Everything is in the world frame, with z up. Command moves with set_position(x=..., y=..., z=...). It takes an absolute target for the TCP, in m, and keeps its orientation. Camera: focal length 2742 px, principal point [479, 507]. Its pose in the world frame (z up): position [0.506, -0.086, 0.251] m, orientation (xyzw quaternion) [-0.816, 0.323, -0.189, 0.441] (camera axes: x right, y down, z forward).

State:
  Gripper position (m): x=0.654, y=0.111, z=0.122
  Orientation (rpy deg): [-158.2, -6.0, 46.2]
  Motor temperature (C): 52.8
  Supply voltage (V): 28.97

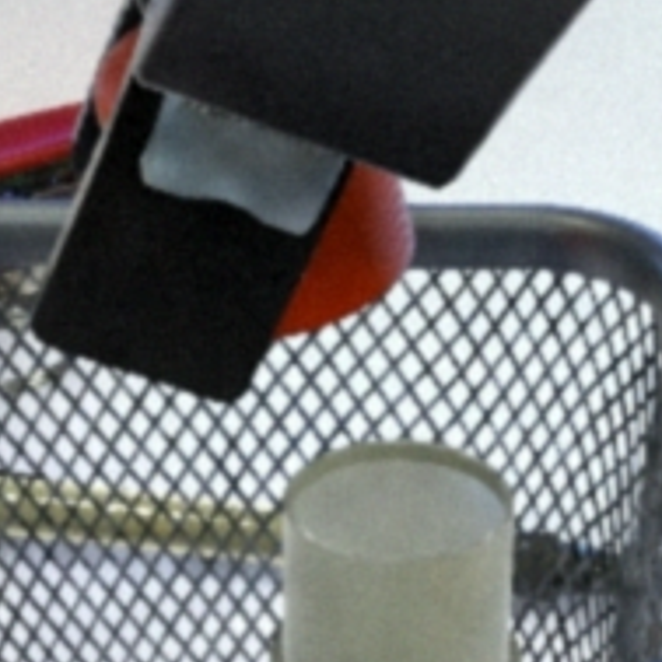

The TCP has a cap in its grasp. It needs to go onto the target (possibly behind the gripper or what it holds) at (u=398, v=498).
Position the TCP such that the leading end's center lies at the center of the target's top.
set_position(x=0.656, y=0.095, z=0.101)

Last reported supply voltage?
28.97 V
